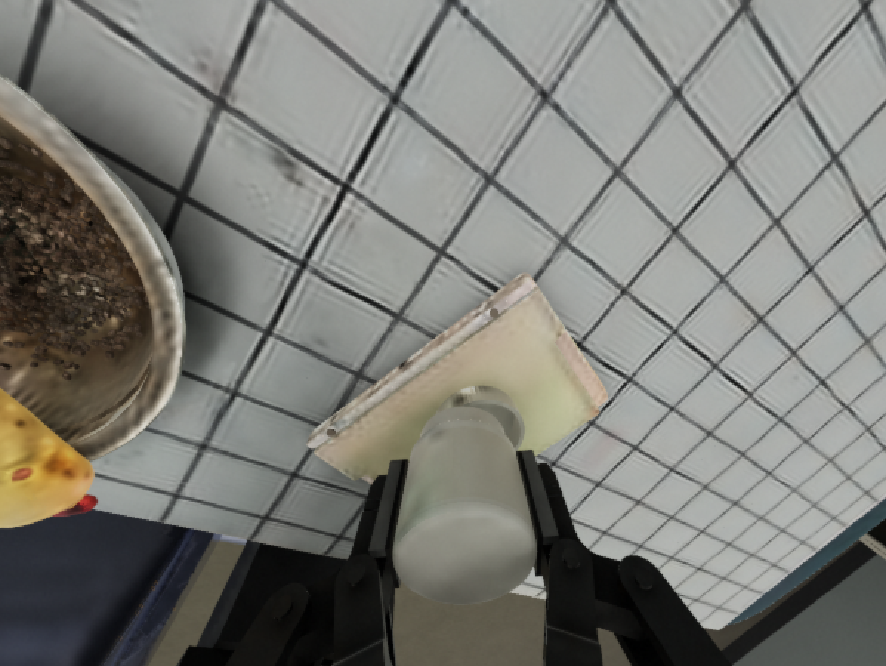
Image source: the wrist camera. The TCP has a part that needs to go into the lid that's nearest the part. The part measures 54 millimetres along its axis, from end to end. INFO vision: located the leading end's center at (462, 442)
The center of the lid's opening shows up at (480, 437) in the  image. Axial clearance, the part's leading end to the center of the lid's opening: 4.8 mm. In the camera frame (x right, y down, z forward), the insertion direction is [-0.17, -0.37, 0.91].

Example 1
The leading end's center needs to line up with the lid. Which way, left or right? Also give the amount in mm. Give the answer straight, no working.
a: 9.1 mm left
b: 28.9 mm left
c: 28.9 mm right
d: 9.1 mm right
d
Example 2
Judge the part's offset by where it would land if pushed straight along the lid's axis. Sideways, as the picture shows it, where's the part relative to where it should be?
Too far left
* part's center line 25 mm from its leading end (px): (463, 486)
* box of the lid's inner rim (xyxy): [439, 403, 520, 469]
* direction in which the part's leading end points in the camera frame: [-0.04, -0.35, 0.93]
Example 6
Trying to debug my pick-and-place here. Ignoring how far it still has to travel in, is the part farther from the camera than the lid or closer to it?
Closer
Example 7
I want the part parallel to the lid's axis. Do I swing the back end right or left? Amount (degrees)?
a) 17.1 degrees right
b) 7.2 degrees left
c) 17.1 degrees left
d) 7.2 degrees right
d
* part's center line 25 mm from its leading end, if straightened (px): (471, 486)
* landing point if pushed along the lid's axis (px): (461, 435)
